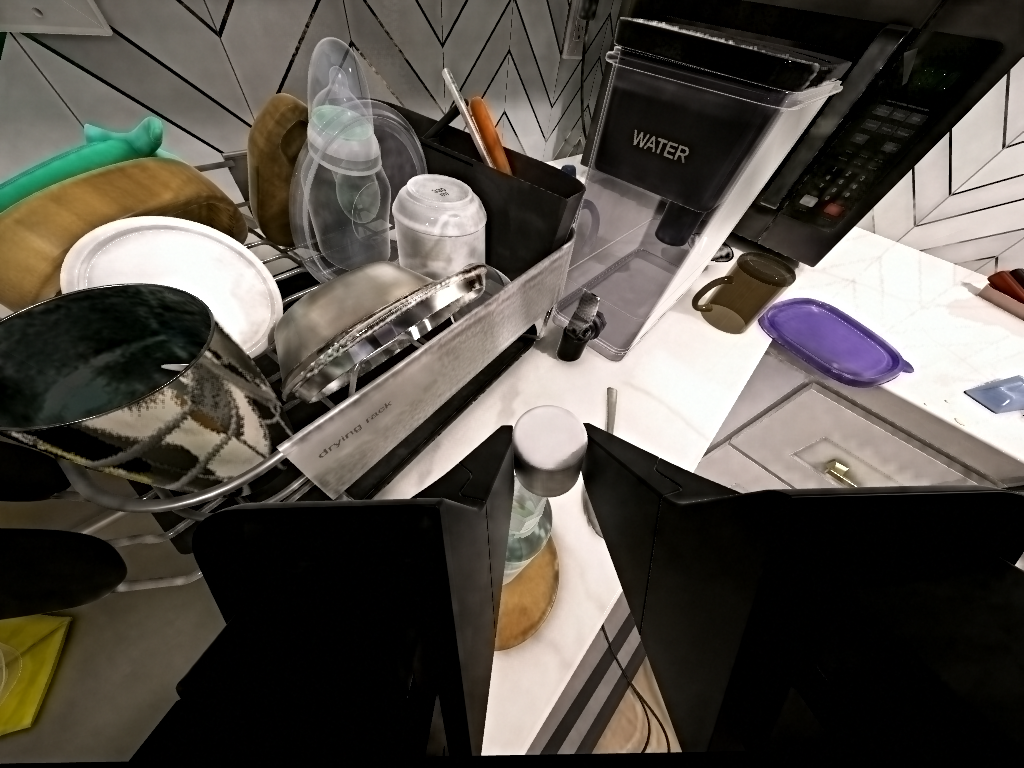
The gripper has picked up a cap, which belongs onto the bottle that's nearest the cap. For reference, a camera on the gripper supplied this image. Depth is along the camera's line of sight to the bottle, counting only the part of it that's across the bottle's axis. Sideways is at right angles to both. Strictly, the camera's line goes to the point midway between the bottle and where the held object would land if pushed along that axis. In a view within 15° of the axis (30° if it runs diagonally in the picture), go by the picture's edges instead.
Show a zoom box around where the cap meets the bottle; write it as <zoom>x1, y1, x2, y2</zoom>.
<zoom>440, 400, 590, 550</zoom>
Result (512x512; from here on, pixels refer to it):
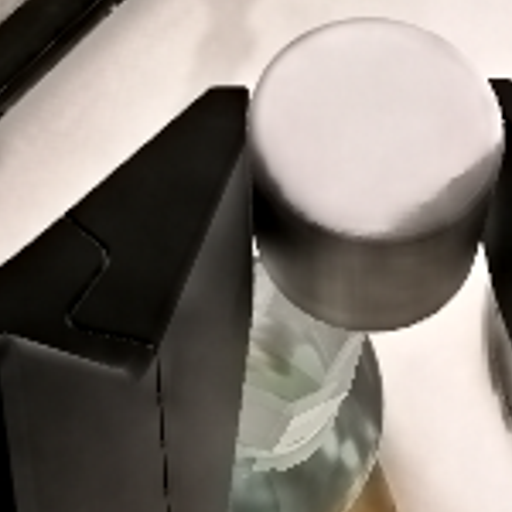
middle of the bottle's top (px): (288, 331)
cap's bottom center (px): (364, 221)
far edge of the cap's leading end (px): (408, 132)
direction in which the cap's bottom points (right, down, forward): [0.05, 0.63, 0.77]
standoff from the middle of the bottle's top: 19 mm
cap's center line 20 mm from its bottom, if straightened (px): (413, 130)
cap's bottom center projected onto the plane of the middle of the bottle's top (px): (330, 285)

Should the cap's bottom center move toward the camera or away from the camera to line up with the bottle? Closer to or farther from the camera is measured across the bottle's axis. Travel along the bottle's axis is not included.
toward

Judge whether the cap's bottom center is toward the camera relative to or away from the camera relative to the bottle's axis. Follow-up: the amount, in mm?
away, 7 mm

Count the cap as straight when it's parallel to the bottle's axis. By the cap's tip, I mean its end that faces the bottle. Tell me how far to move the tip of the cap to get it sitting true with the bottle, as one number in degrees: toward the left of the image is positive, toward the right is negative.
9°

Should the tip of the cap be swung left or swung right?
It should be swung left.
